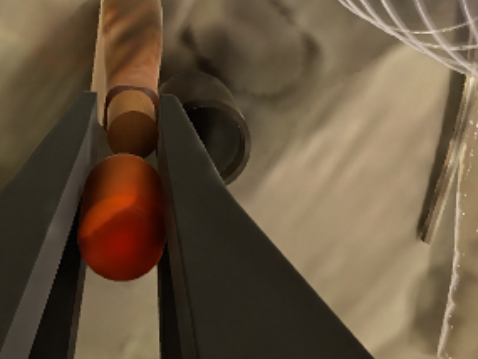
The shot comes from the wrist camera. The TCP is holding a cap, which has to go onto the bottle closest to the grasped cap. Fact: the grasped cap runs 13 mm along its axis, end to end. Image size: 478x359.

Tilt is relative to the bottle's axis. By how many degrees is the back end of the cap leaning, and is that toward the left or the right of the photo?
3°, toward the left.
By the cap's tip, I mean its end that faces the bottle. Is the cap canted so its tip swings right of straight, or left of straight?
Right
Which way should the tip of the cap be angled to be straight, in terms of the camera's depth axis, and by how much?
Toward the camera, 3°
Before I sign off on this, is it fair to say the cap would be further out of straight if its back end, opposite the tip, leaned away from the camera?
No
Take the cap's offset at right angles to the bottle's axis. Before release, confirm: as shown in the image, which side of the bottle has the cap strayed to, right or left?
Left
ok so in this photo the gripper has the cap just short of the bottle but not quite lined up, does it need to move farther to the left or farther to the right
farther to the right
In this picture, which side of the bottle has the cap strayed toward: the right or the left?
It has strayed toward the left.
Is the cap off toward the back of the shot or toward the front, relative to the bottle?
Toward the back
